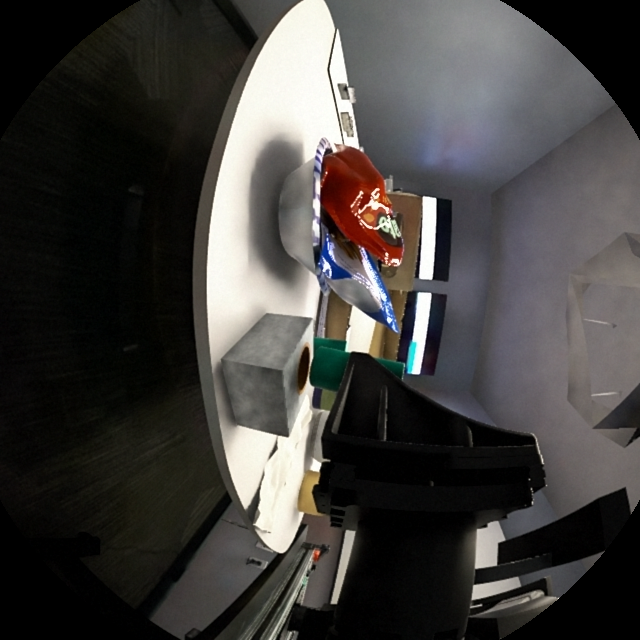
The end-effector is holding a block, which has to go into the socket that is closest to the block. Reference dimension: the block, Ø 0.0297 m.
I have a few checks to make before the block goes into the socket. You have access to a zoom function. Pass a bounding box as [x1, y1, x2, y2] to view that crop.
[260, 310, 360, 410]
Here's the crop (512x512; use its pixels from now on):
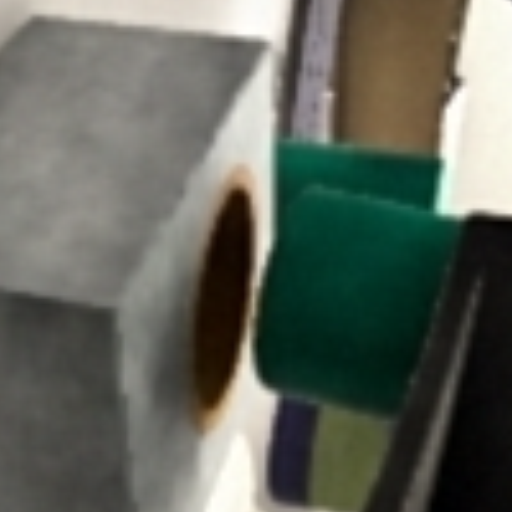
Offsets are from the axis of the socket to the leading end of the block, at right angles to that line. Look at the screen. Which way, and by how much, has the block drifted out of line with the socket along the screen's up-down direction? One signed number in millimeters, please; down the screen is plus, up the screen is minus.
-2.8 mm
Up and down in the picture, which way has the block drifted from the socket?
Up
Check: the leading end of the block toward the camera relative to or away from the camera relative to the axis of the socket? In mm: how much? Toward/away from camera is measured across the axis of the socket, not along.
Unclear from this view: probably between 7.0 mm toward and 7.0 mm away. I'd look again from closer, or from another side.
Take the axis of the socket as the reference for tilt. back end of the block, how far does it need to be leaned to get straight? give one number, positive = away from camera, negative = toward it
+6°
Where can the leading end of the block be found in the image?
[290, 288]
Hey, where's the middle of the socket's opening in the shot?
[226, 299]
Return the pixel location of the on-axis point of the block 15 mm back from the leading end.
[393, 312]
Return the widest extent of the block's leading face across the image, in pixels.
211 px
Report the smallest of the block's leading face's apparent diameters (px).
62 px
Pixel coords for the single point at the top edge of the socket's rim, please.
[243, 185]
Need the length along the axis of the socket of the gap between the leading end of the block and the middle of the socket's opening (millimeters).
9.3 mm
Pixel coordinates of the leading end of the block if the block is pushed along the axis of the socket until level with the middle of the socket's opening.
[225, 279]
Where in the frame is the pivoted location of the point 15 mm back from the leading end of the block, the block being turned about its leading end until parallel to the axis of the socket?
[396, 302]
